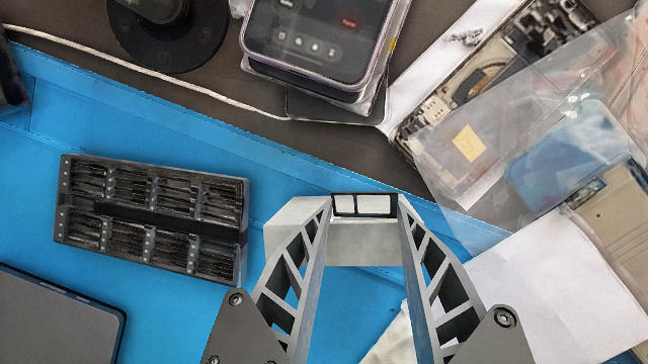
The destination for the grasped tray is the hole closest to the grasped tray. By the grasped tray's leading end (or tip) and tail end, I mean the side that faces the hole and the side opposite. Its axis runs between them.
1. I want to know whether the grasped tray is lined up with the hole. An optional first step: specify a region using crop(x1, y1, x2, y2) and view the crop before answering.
crop(270, 120, 440, 290)
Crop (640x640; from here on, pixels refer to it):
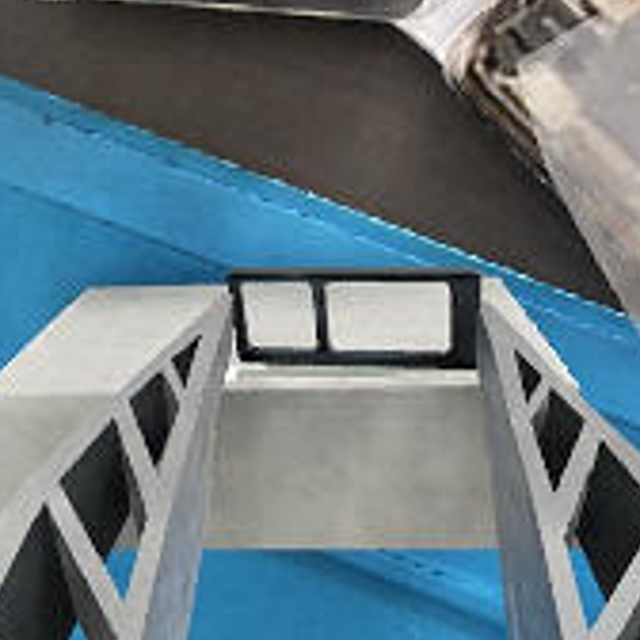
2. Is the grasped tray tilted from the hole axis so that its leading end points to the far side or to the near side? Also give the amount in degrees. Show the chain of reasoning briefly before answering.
If it were straight, the grasped tray would be seen about 75° from end-on
It's seen about 54° from end-on
Its tail end leans 75 - 54 = 21° to the near side, so its leading end points to the far side
=> far side, 21 deg
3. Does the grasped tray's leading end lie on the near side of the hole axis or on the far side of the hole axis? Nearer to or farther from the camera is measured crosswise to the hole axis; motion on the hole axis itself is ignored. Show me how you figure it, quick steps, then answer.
Leading end at [358, 365], hole at [360, 371]
Gap along the axis ≈ 5.7 mm
Pushed straight in, it lands at [359, 408]
Its miss has a component of 37.2 px to the near side
Scale that way ≈ 2.06 px/mm
Offset = 37.2 / 2.06 = 18.1 mm
=> near side
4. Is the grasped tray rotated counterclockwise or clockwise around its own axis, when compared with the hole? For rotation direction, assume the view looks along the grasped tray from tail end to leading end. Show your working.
Across its leading end, its midline runs from [239, 363] to [480, 367]
Matched to the hole, that would run from [239, 368] to [480, 361]
So it's rolled about 4° clockwise
=> clockwise
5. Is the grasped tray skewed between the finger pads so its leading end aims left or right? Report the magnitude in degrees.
right, 4 deg
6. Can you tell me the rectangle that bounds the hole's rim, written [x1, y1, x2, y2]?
[234, 363, 490, 379]
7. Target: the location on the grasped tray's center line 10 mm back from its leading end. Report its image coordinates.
[355, 299]
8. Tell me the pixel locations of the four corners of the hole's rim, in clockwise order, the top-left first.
[237, 368], [485, 363], [490, 374], [234, 379]
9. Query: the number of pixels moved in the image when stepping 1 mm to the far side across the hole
1.8
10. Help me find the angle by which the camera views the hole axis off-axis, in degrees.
75 deg
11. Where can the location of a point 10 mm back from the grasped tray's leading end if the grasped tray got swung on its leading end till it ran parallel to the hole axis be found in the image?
[355, 288]
